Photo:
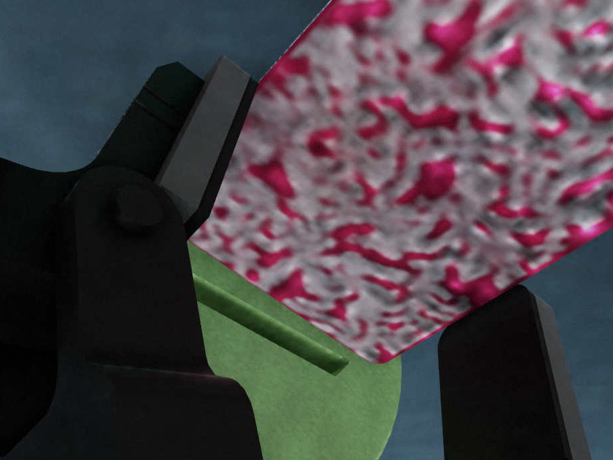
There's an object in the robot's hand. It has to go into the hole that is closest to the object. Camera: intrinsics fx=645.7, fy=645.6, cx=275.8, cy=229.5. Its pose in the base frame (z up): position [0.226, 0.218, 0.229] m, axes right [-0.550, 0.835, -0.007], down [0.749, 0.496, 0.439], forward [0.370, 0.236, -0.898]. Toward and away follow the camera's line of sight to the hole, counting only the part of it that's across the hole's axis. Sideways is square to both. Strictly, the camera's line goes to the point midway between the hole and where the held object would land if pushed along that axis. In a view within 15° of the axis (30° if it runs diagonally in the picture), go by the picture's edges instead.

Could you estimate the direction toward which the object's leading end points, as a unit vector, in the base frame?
[0.96, -0.10, -0.27]
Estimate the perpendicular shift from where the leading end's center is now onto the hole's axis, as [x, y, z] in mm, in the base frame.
[-5.2, 5.4, -10.0]
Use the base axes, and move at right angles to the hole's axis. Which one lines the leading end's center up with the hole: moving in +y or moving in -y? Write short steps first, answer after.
Move down in the image ≈ -0.3 mm, along [0.21, 0.89, 0.40]
Move away from the camera ≈ 12.5 mm, along [-0.41, 0.45, -0.79]
y: -0.3 × 0.89 + 12.5 × 0.45 = 5.4 mm
Final answer: +y
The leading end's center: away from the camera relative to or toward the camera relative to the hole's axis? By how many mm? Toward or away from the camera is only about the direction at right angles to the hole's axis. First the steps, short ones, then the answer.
Leading end at (272, 294), hole at (244, 314)
Gap along the axis ≈ 29.9 mm
Pushed straight in, it lands at (211, 342)
Its miss has a component of 43.6 px toward the camera
Scale that way ≈ 3.5 px/mm
Offset = 43.6 / 3.5 = 12.5 mm
Final answer: Toward, 12.5 mm
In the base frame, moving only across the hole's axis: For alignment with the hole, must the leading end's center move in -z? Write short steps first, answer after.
Move down in the image ≈ -0.3 mm, along [0.21, 0.89, 0.40]
Move away from the camera ≈ 12.5 mm, along [-0.41, 0.45, -0.79]
z: -0.3 × 0.4 + 12.5 × -0.79 = -10.0 mm
Final answer: Yes
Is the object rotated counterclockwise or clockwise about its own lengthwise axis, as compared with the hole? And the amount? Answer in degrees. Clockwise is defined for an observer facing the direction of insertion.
0 degrees
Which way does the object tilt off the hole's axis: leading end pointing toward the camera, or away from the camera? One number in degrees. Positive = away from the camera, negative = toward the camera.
-13
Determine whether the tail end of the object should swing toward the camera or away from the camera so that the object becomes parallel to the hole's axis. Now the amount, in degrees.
Toward, 13 degrees
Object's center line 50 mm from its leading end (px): (465, 138)
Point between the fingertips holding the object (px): (360, 225)
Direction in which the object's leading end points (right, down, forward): [-0.61, 0.55, 0.57]
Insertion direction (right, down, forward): [-0.48, 0.46, 0.75]
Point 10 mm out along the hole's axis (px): (263, 299)
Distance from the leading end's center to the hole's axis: 12.5 mm
